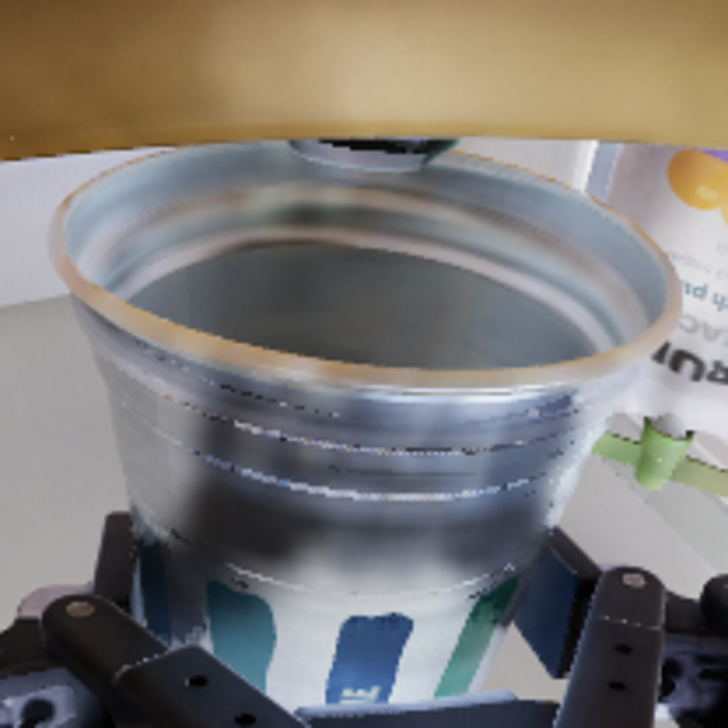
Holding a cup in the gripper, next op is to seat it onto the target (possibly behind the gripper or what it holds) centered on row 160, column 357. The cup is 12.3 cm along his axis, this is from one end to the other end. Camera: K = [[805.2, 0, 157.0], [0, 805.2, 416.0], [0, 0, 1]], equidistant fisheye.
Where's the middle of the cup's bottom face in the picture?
(370, 211)

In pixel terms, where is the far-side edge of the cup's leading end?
(375, 136)

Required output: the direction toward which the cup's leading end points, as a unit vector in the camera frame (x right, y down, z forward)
[-0.03, -0.83, -0.56]

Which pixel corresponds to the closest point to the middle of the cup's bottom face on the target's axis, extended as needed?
(352, 204)

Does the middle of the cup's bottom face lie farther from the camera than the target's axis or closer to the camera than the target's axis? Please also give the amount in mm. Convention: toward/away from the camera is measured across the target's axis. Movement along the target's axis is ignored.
closer, 1.8 mm

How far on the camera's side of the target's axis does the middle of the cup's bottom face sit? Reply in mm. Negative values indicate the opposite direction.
+1.8

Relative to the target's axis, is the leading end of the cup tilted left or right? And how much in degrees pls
left, 2°

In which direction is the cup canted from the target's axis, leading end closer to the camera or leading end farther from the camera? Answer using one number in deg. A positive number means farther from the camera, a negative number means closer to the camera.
+2

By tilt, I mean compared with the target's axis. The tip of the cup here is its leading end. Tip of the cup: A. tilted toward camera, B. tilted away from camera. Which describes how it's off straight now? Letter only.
B
